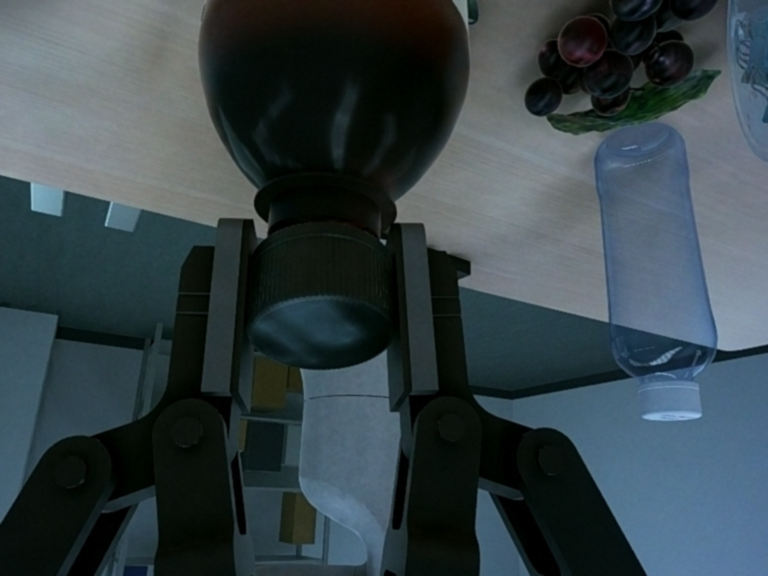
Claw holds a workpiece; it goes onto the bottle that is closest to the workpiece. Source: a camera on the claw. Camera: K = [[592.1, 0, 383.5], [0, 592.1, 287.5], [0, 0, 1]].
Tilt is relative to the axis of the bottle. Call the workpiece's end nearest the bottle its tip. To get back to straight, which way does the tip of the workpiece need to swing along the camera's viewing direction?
Toward the camera

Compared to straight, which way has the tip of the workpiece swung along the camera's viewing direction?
Away from the camera

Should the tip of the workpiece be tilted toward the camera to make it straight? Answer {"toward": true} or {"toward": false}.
{"toward": true}

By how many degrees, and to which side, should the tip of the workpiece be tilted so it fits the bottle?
3° to the right

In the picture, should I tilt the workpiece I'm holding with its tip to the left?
No
